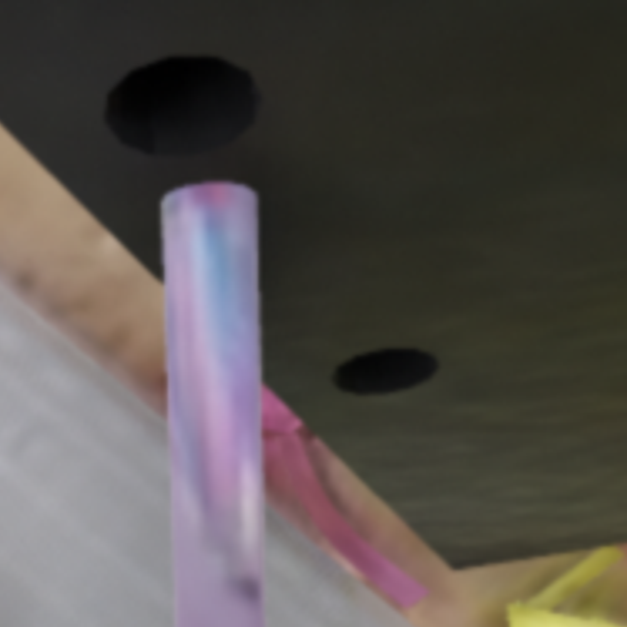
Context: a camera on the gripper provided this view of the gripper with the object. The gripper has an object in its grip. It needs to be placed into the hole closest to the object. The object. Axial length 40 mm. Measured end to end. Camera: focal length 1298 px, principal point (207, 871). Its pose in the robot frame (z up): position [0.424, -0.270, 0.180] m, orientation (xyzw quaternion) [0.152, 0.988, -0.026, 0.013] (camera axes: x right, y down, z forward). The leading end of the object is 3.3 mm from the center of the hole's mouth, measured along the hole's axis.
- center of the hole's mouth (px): (182, 109)
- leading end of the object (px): (208, 197)
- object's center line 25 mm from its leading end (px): (220, 607)
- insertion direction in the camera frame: [-0.04, -1.00, 0.05]
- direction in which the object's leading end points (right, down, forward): [-0.03, -0.99, -0.14]
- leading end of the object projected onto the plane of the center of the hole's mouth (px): (206, 145)
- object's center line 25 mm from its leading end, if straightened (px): (227, 595)

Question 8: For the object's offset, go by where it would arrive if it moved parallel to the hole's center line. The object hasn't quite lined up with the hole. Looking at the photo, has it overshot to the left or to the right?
It has overshot to the right.

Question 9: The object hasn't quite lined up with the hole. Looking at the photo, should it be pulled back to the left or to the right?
It should be pulled back to the left.

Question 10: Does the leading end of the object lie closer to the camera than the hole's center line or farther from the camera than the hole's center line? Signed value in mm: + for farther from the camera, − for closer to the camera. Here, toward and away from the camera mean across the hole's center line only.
3.7

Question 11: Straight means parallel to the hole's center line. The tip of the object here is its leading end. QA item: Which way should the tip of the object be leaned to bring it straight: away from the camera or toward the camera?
The tip should be leaned 11° away from the camera.

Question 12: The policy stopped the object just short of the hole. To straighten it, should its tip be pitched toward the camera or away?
Its tip should be pitched away from the camera.

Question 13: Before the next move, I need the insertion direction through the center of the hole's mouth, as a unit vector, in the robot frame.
[-0.26, -0.97, 0.00]

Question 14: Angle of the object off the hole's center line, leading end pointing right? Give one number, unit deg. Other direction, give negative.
1

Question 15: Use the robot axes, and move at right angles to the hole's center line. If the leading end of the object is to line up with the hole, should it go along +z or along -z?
+z

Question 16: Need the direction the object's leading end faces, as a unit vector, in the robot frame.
[-0.27, -0.94, 0.19]

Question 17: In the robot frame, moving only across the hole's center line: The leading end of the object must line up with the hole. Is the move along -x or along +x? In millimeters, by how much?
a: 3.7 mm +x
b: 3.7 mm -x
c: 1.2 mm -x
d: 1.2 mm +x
d
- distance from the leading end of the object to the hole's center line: 3.9 mm
